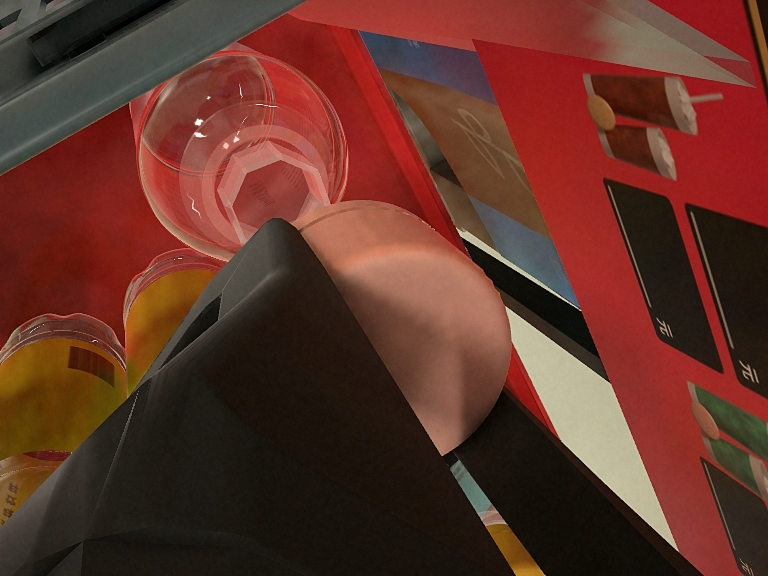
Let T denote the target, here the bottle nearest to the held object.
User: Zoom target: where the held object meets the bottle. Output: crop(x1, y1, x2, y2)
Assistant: crop(60, 0, 490, 430)
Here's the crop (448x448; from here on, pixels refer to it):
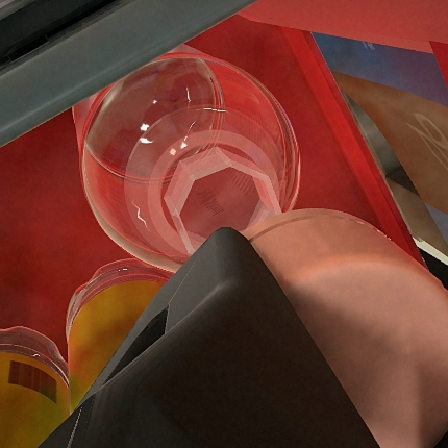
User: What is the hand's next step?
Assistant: Move the held object 0.41 cm right and 0.64 cm down in the image. Then push it straight on.
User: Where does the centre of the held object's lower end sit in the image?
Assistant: (308, 319)
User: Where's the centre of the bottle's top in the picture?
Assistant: (228, 215)
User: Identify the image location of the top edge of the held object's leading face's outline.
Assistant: (307, 208)
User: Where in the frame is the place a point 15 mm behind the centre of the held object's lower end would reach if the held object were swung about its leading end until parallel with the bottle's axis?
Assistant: (342, 364)
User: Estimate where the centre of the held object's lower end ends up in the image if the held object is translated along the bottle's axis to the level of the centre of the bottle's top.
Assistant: (208, 187)
